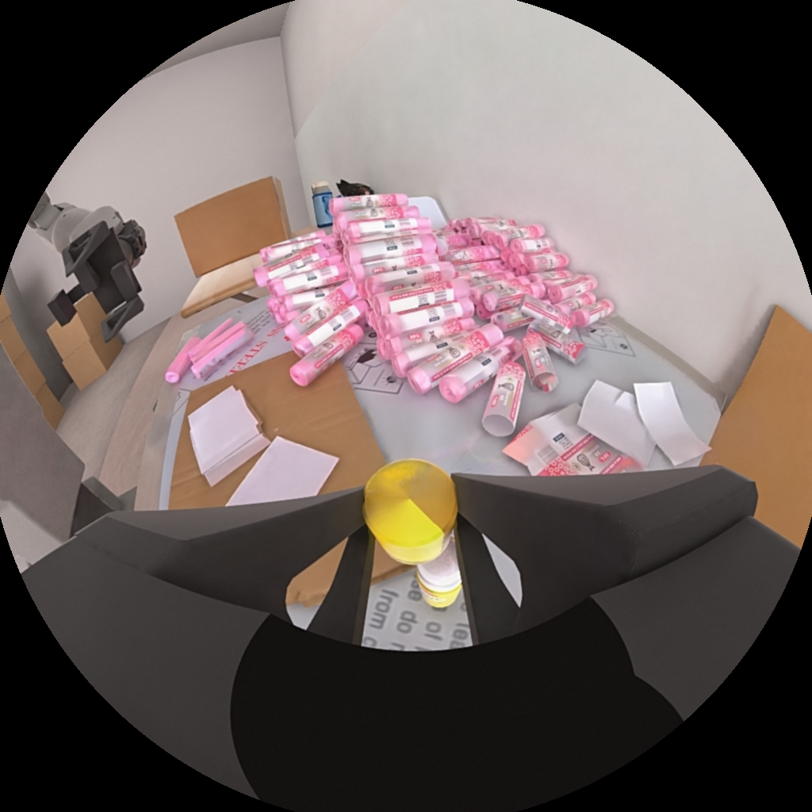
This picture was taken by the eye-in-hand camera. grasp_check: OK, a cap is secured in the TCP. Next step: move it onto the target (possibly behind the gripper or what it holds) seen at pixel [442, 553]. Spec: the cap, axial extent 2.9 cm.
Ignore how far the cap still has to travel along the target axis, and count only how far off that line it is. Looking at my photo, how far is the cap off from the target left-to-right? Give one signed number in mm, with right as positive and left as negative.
-9.3 mm

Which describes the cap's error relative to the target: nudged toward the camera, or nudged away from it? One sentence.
It's nudged away from the camera.

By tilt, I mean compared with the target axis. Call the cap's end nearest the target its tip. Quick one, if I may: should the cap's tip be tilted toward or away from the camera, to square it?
Toward

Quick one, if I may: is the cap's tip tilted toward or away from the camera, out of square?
Away

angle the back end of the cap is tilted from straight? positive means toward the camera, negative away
+5°
